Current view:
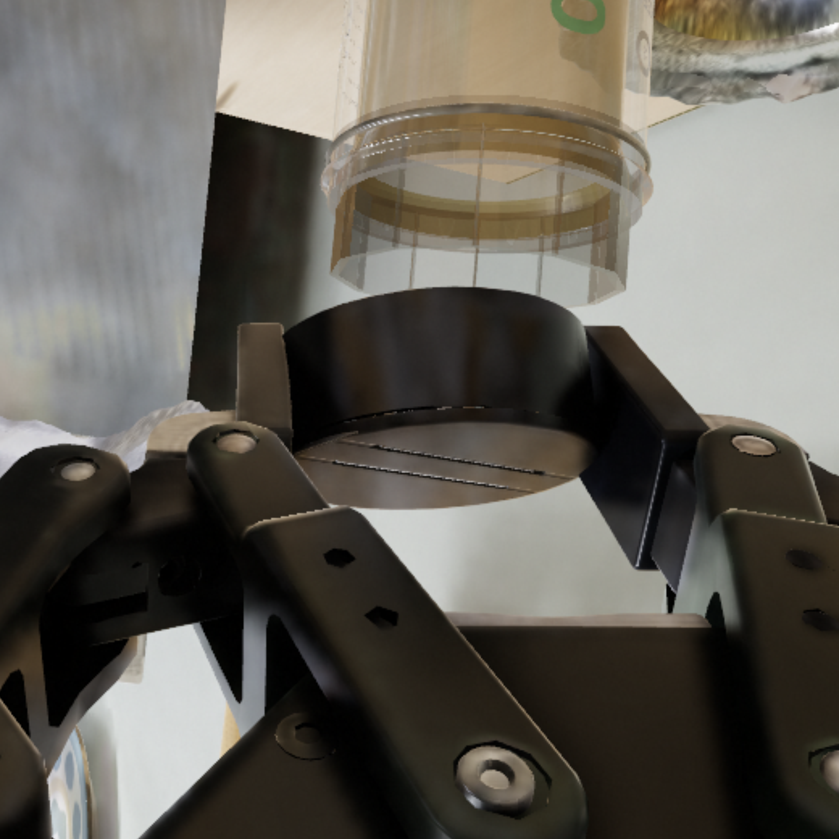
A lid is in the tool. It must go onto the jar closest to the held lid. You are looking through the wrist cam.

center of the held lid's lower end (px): (422, 354)
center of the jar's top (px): (472, 283)
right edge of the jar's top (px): (624, 291)
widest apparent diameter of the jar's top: 294 px
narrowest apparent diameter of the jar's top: 66 px
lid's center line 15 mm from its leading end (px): (430, 443)
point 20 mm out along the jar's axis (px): (462, 413)
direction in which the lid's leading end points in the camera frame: [-0.01, -0.93, 0.36]
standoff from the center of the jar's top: 10 mm
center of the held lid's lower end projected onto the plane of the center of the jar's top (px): (427, 293)
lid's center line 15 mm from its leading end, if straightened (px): (415, 446)

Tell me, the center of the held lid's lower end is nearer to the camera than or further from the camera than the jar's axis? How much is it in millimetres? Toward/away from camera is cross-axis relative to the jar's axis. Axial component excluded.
further, 9 mm

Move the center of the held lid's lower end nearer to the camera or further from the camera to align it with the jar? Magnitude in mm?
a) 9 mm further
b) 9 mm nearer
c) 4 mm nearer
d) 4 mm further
b

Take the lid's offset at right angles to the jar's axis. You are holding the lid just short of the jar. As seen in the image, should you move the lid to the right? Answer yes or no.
Yes

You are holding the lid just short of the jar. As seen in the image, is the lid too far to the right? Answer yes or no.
No

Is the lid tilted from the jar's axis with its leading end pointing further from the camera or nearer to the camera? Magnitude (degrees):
further, 13°

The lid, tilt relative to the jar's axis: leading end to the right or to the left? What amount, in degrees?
left, 9°

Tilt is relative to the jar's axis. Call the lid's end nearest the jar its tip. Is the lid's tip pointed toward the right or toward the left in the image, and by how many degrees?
Toward the left, 9°
